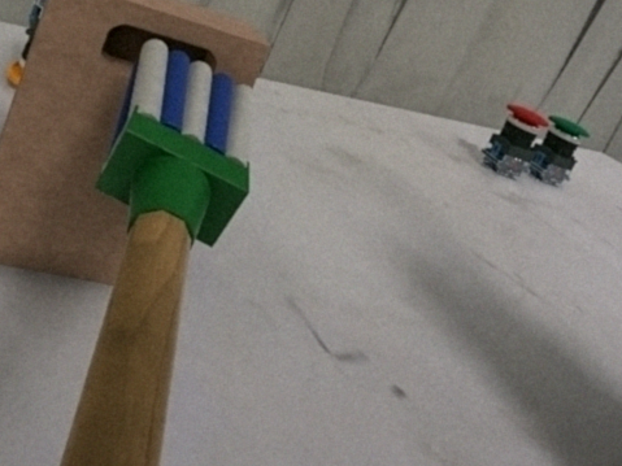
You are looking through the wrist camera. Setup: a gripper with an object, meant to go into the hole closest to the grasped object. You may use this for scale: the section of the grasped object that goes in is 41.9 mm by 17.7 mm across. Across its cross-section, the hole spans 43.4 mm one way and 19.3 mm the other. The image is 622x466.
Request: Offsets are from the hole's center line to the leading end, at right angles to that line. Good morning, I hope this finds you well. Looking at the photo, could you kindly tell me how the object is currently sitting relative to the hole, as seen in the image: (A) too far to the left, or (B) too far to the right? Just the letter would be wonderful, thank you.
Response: B
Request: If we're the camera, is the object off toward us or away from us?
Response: away from us
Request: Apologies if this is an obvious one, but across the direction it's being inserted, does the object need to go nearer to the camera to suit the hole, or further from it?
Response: nearer
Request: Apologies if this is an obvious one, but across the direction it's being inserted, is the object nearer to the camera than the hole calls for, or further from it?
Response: further
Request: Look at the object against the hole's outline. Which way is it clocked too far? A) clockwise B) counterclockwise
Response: A
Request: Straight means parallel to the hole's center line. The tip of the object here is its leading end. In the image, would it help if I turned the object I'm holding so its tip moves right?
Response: No
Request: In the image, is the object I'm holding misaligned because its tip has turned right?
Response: Yes
